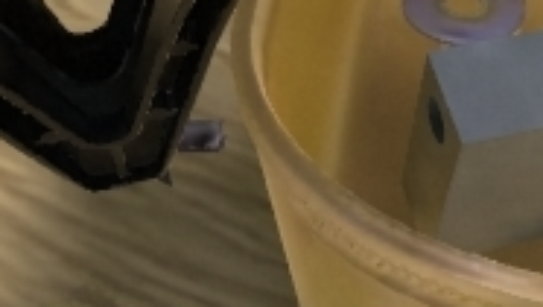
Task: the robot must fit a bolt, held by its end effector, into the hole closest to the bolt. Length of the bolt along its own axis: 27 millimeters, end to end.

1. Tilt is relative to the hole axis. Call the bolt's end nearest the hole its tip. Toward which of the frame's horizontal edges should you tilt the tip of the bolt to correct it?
Toward the top edge
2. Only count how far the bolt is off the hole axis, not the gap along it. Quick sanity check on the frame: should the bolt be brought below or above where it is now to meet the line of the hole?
Below
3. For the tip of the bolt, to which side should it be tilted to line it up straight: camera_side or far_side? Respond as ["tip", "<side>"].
["tip", "camera_side"]
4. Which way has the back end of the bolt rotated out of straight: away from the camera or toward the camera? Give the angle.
Toward the camera, 9°
